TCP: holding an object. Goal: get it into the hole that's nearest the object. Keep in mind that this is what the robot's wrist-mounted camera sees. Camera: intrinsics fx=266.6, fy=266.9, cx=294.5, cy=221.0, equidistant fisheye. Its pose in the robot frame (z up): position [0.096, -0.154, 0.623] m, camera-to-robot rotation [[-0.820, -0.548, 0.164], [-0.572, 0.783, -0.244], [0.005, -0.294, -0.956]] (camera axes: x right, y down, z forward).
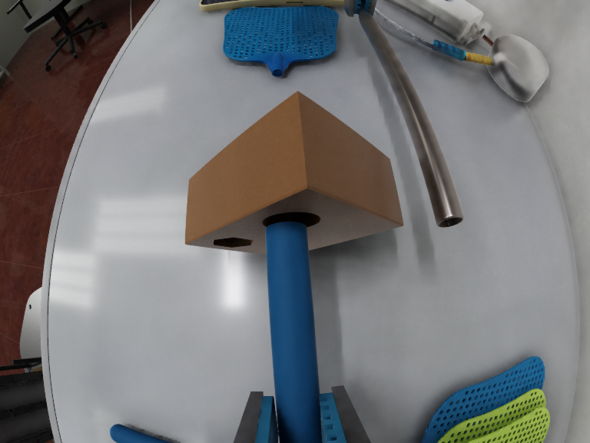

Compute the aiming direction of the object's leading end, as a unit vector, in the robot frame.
[0.63, -0.78, -0.04]
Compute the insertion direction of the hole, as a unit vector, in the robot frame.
[0.63, -0.78, 0.00]
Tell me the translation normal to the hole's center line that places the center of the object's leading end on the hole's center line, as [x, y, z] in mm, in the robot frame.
[-1.4, -1.1, 2.5]
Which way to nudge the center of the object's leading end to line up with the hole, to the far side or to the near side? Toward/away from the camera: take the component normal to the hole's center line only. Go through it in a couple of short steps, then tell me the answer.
Leading end at (285, 228), hole at (291, 221)
Gap along the axis ≈ 1.1 mm
Pushed straight in, it lands at (285, 224)
Its miss has a component of 2.5 px to the far side
Scale that way ≈ 0.98 px/mm
Offset = 2.5 / 0.98 = 2.6 mm
So: near side
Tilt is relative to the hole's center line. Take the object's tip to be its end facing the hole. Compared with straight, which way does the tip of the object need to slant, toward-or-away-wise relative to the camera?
Toward the camera
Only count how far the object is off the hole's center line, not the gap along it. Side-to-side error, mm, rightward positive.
-1.8 mm
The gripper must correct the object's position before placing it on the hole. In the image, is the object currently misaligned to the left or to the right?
To the left
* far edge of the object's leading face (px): (286, 234)
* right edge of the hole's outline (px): (320, 219)
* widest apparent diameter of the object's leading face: 41 px
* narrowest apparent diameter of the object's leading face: 13 px
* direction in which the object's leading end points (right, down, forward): [-0.07, -0.94, 0.33]
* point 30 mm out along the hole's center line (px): (298, 327)
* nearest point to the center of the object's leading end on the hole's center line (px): (291, 225)
